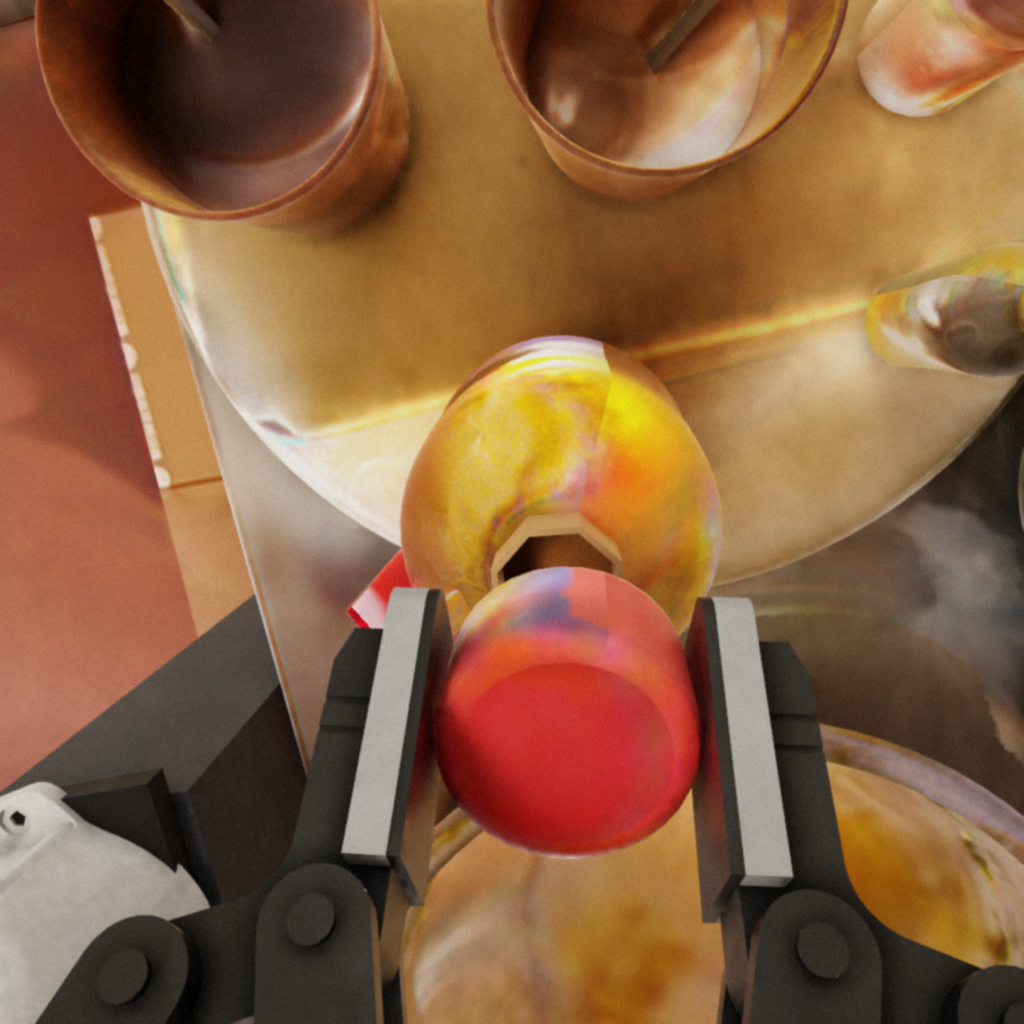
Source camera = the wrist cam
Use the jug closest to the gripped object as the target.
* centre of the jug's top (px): (558, 593)
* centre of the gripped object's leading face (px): (567, 670)
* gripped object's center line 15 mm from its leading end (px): (566, 726)
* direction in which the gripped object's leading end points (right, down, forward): [0.07, -0.33, 0.94]
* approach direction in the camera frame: [0.06, -0.18, 0.98]
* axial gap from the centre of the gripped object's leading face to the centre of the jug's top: 50.8 mm
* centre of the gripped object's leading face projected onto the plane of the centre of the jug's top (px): (565, 582)
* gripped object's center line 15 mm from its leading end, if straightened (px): (568, 711)
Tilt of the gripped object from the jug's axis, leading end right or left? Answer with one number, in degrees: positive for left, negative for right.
-0.9
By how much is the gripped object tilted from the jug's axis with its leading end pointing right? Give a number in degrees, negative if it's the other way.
0.9
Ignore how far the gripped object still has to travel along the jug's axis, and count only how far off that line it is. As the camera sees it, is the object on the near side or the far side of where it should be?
the near side
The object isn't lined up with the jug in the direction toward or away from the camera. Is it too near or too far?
Too near
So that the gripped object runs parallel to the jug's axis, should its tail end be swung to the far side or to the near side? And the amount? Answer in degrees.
near side, 8.7 deg
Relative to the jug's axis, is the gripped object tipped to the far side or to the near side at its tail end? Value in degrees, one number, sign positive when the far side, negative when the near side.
8.7
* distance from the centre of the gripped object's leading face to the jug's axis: 2.8 mm
